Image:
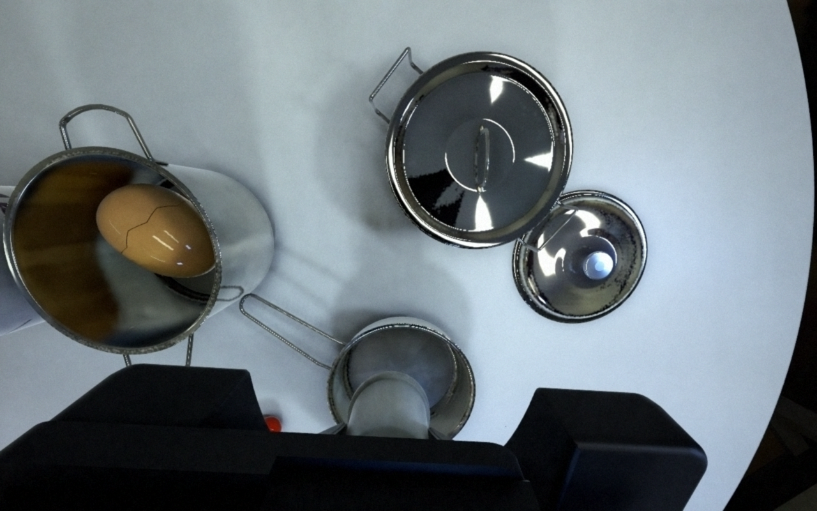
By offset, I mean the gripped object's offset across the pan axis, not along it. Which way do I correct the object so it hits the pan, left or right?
right
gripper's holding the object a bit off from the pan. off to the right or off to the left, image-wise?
to the left
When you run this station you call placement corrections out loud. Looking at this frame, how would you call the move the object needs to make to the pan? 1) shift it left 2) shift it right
2
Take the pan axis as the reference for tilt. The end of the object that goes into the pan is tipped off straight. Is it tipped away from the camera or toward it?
away
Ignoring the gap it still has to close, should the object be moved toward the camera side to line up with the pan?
No
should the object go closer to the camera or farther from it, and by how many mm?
farther from the camera, 8 mm
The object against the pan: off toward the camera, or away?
toward the camera
